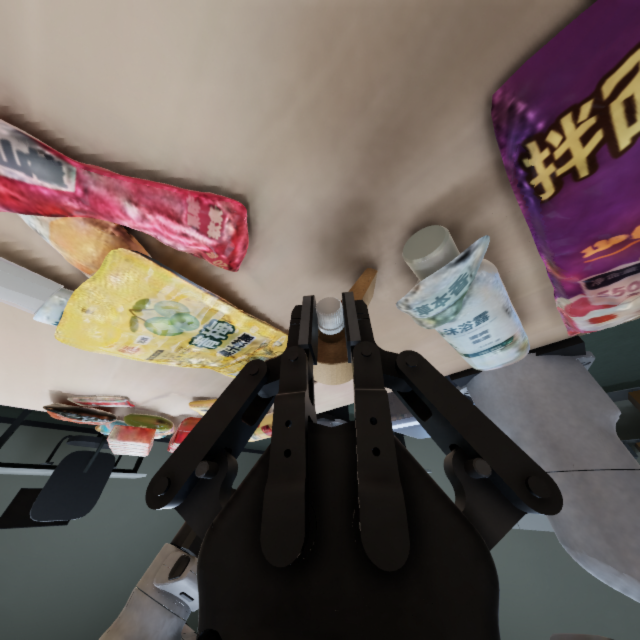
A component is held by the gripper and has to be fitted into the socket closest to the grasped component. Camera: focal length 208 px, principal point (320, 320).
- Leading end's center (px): (331, 324)
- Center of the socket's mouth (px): (331, 330)
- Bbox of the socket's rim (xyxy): [316, 319, 346, 343]
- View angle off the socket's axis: 37 degrees
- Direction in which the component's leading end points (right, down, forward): [0.12, 0.66, 0.74]
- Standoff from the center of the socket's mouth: 15.3 mm
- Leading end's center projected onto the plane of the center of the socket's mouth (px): (331, 337)

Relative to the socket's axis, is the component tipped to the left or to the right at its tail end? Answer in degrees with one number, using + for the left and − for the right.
4

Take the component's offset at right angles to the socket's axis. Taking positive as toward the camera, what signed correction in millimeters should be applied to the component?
-6.3 mm

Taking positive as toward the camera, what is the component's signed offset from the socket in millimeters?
+6.3 mm
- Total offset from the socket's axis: 6.3 mm
